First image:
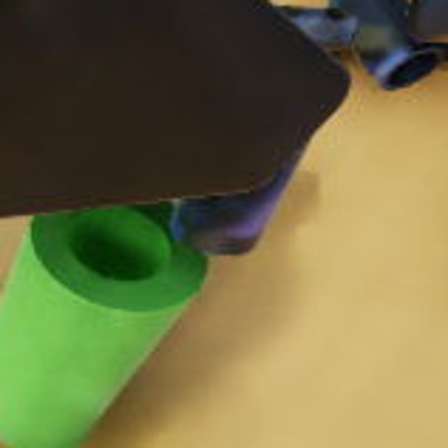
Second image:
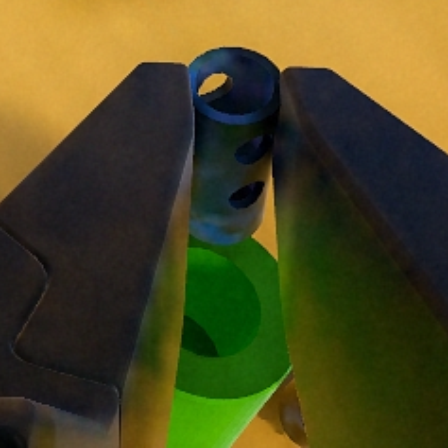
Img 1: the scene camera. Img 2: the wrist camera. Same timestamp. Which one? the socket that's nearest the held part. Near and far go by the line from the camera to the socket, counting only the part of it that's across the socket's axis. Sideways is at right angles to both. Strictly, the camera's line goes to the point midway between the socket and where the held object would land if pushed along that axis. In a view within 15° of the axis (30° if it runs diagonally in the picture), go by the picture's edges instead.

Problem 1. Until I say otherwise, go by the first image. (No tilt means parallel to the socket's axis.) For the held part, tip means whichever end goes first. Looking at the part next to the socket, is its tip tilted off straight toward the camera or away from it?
Its tip is tilted off toward the camera.
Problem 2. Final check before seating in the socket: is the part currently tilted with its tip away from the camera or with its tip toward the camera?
It is tilted with its tip 13° toward the camera.
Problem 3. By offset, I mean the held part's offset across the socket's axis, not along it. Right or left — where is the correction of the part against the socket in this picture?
Left
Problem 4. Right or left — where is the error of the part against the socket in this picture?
Right
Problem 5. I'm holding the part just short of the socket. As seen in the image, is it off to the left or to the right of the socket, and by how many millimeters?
To the right, 8 mm
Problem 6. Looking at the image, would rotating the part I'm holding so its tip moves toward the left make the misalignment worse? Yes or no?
No
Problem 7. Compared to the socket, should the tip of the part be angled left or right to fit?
Left.
